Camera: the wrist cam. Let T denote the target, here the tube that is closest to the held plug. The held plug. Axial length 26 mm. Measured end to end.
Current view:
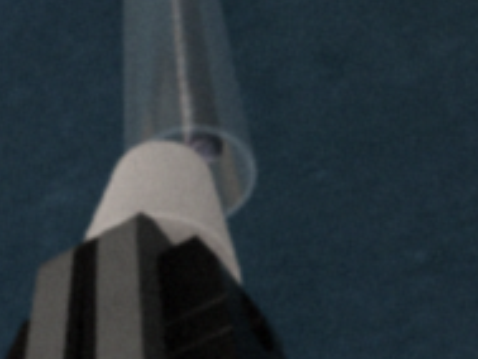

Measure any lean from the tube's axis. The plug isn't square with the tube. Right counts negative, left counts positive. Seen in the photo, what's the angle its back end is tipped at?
3°
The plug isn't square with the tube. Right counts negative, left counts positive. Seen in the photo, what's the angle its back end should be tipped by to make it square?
-3°
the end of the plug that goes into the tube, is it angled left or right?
right
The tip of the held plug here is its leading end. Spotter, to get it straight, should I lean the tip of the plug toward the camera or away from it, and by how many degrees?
Toward the camera, 10°
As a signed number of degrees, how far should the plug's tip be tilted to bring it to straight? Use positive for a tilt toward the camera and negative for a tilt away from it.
+10°
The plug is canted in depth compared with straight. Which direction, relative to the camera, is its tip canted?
Away from the camera
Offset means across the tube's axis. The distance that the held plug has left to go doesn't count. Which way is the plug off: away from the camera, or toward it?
toward
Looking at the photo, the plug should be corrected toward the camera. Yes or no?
No
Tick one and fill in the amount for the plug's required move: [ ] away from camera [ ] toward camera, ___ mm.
Away from camera, 4 mm
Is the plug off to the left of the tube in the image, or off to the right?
It's off to the left.
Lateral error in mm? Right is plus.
-4 mm
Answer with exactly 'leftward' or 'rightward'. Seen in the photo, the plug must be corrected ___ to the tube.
rightward
